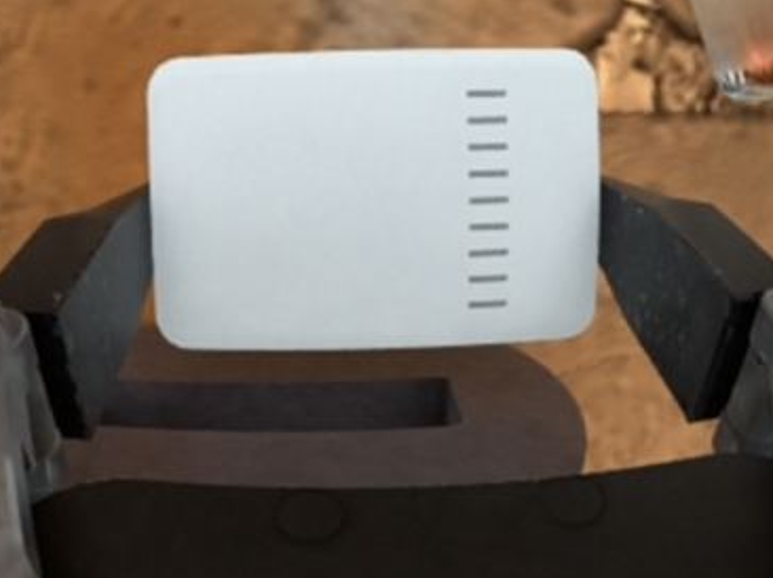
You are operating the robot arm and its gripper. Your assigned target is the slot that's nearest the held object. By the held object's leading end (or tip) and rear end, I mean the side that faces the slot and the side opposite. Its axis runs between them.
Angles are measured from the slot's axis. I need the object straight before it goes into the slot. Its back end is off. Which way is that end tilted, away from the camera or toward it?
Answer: Away from the camera.
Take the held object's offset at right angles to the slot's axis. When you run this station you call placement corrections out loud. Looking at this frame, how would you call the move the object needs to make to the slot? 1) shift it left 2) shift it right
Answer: 1
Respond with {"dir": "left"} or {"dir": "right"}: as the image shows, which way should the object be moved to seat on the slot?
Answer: {"dir": "left"}
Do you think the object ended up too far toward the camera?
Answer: Yes
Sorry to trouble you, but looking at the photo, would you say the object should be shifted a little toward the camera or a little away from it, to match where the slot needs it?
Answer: away
